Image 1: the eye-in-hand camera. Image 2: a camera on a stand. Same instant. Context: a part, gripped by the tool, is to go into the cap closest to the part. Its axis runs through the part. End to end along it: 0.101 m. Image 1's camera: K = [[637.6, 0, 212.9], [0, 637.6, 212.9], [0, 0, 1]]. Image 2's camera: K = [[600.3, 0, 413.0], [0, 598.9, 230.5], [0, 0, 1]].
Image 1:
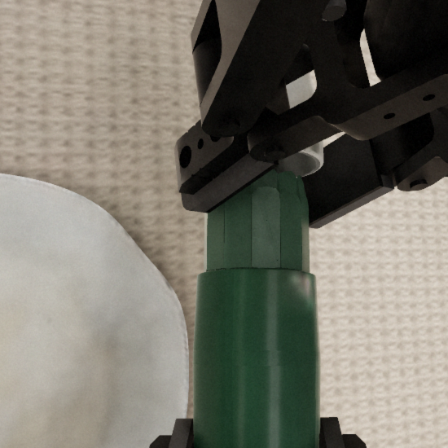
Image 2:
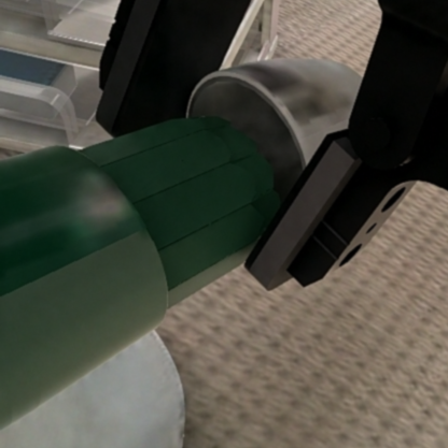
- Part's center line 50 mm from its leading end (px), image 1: [256, 336]
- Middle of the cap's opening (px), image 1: [262, 165]
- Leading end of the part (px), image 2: [231, 181]
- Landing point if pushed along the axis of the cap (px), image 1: [256, 169]
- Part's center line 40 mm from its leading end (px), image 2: [52, 264]
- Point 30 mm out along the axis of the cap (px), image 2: [122, 213]
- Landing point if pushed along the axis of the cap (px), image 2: [243, 176]
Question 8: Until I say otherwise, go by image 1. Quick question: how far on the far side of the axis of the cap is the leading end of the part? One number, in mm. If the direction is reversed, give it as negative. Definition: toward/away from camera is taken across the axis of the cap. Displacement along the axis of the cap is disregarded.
4.0
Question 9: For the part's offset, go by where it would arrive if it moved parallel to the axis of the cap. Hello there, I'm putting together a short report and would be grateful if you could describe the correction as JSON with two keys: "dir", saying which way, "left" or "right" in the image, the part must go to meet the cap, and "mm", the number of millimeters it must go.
{"dir": "right", "mm": 1.9}
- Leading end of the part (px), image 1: [256, 179]
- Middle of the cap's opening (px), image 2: [245, 160]
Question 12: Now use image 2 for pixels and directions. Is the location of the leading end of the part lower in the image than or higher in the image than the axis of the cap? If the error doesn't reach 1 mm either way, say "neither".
Lower
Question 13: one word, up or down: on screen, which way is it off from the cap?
down
